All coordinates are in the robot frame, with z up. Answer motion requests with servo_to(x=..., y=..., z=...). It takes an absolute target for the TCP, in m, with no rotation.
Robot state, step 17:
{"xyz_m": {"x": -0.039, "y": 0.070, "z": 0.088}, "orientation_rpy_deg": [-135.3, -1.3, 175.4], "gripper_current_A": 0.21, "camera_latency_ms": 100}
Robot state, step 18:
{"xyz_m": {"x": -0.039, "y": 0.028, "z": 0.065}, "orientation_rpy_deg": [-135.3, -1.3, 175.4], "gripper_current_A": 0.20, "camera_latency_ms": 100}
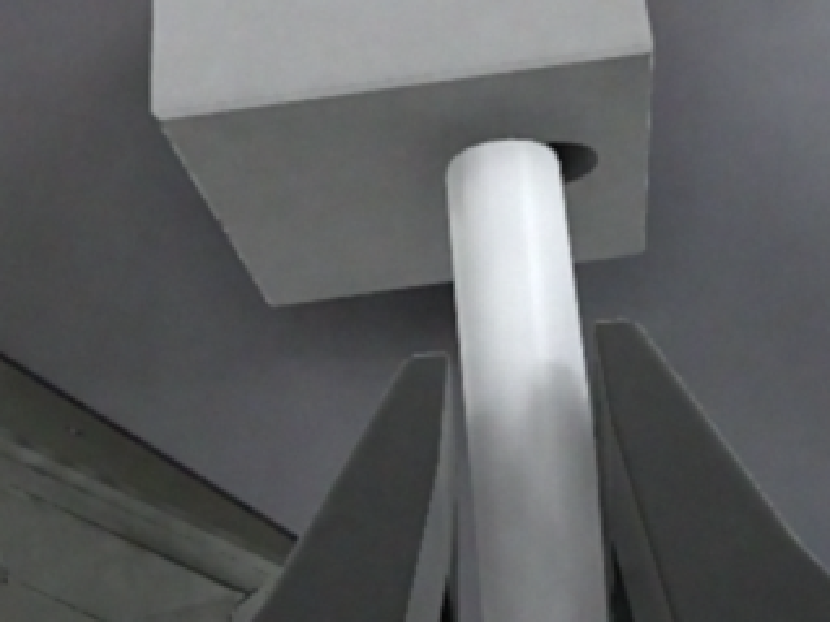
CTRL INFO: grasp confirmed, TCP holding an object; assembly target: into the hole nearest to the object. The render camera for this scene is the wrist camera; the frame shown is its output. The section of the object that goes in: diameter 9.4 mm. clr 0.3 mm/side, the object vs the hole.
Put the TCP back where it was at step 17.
servo_to(x=-0.039, y=0.070, z=0.088)
